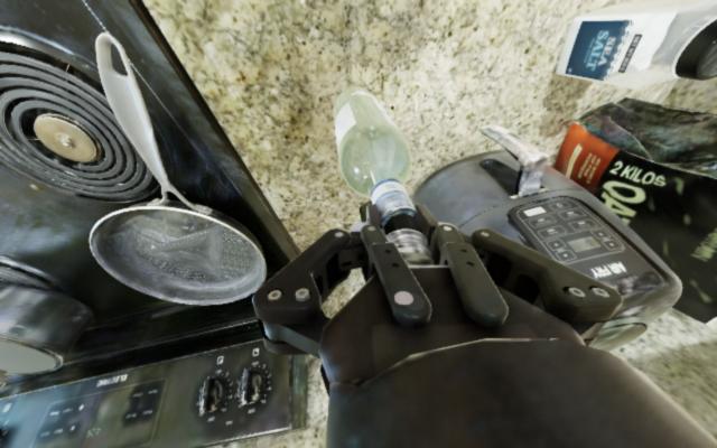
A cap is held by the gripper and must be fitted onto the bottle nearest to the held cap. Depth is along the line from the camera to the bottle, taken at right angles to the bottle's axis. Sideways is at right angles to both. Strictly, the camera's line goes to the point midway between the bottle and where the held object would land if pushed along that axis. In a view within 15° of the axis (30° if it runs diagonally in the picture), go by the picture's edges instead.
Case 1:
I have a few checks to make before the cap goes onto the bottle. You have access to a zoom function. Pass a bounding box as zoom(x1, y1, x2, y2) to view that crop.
zoom(350, 180, 470, 300)
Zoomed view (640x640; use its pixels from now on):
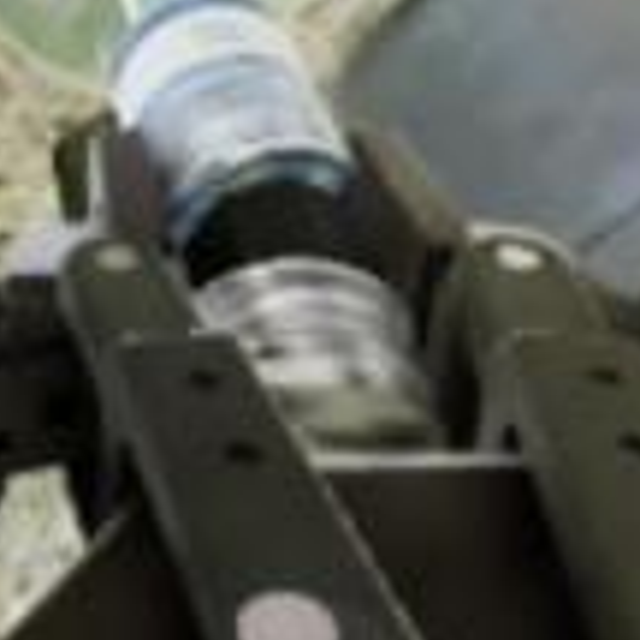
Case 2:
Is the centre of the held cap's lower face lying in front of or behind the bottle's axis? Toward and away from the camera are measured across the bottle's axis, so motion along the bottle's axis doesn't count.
in front
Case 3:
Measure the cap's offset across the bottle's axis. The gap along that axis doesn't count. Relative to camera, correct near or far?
Far
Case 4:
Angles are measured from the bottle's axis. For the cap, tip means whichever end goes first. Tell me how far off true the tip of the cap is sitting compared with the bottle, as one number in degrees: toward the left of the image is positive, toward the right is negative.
-6.0°
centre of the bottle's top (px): (299, 325)
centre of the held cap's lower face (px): (282, 348)
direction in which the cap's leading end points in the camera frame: [-0.01, -0.66, 0.75]
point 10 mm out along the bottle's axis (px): (323, 386)
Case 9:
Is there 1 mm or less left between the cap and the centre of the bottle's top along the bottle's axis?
no
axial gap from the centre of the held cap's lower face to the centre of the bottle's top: 6.5 mm
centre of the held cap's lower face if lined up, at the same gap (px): (314, 364)
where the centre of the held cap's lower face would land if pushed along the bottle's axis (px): (268, 309)
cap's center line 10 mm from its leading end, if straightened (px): (306, 414)
